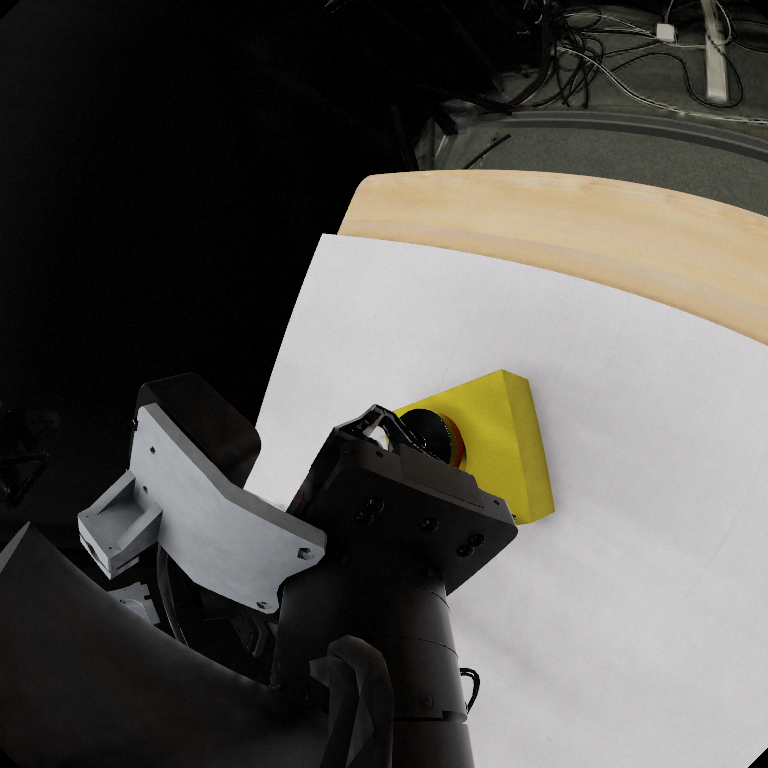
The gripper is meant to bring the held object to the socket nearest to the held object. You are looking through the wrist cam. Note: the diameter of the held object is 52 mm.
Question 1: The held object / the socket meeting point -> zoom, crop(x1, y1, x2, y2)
crop(350, 390, 510, 550)
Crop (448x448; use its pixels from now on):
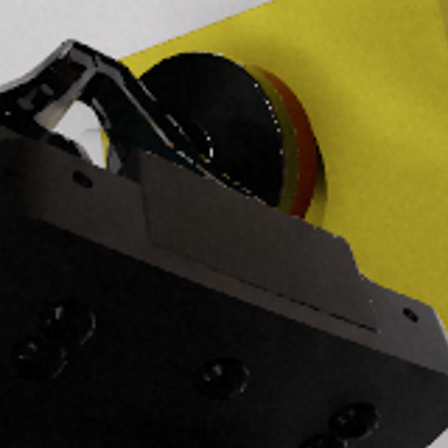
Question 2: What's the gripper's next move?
Shift the held object 6 mm down in the image and 1 mm closer to the camera. Then guide it straight in.
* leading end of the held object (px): (230, 164)
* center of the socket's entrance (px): (233, 191)
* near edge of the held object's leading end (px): (317, 163)
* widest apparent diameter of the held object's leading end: 204 px
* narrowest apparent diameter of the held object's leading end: 164 px
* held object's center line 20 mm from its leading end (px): (177, 164)
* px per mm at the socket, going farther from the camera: 3.3
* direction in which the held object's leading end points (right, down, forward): [0.69, 0.14, 0.71]
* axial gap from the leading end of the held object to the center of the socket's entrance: 1 mm
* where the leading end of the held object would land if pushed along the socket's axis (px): (232, 164)
